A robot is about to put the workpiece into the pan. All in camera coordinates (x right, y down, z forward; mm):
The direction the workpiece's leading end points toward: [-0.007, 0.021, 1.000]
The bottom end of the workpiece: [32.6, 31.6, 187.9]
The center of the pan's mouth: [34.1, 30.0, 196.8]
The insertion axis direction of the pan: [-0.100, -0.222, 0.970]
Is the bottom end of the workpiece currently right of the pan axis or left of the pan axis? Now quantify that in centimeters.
left, 0.2 cm
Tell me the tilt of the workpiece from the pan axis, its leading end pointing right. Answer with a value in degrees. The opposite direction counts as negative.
+5
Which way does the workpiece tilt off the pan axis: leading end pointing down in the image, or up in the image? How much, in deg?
down, 14°
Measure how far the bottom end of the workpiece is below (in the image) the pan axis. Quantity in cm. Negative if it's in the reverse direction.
0.0
